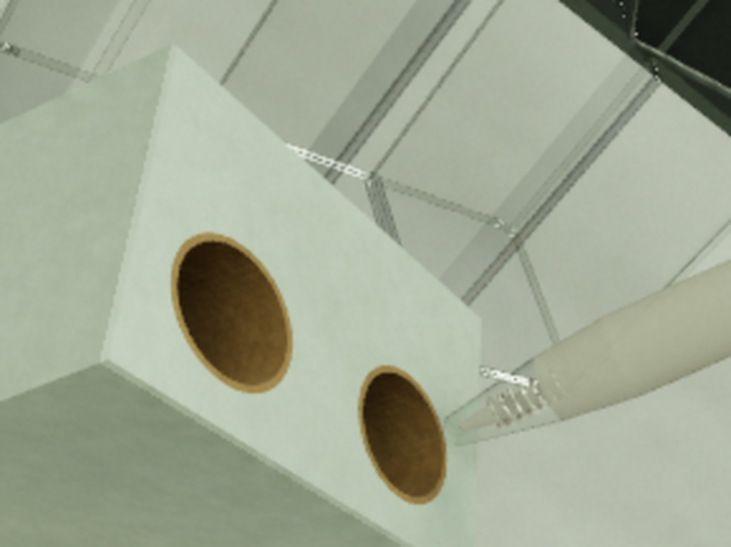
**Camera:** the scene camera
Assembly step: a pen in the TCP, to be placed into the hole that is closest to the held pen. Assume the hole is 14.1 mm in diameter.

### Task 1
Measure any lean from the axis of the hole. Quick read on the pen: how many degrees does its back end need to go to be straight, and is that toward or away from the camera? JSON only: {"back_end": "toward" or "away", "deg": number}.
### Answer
{"back_end": "toward", "deg": 14}
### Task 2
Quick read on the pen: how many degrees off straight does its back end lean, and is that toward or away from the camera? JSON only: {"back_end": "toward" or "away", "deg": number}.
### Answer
{"back_end": "away", "deg": 14}
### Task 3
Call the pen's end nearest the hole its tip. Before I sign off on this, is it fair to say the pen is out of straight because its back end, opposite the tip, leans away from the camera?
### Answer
Yes
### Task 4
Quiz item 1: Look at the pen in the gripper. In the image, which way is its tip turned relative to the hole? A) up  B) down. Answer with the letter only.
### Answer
B
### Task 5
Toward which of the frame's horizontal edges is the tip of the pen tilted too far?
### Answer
Toward the bottom edge
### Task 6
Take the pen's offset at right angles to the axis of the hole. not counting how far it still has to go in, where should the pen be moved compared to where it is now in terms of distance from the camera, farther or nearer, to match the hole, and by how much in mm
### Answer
nearer, 4.4 mm
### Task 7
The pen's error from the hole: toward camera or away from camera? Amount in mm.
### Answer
Away from camera, 4.4 mm.
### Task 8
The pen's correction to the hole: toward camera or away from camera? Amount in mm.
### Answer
Toward camera, 4.4 mm.
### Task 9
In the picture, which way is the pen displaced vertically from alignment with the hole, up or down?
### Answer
Down
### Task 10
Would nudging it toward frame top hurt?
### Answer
No
